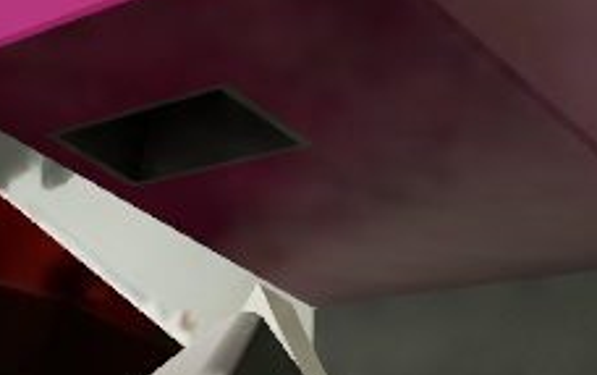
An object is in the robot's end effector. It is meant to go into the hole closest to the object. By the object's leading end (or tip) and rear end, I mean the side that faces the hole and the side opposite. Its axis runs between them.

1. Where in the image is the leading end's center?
(276, 293)

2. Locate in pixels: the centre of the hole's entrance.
(174, 139)

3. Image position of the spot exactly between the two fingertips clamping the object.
(270, 366)

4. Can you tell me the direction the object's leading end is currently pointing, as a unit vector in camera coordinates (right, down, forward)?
[0.12, -0.92, 0.38]

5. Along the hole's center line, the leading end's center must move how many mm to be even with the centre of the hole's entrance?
14 mm

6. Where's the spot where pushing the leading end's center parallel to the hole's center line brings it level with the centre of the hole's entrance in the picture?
(296, 179)

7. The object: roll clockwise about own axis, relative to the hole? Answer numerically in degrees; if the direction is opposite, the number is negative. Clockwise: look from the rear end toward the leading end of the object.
17

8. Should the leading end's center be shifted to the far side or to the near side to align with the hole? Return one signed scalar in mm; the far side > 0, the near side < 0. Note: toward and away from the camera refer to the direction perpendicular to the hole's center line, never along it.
-4

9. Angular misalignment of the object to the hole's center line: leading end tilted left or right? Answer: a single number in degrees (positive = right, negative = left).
-3

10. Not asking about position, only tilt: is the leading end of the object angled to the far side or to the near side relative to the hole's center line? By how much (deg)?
6° to the near side

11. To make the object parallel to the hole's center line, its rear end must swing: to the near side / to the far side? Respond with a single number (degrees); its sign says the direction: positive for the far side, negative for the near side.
-6

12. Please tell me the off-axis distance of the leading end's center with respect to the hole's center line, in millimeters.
15
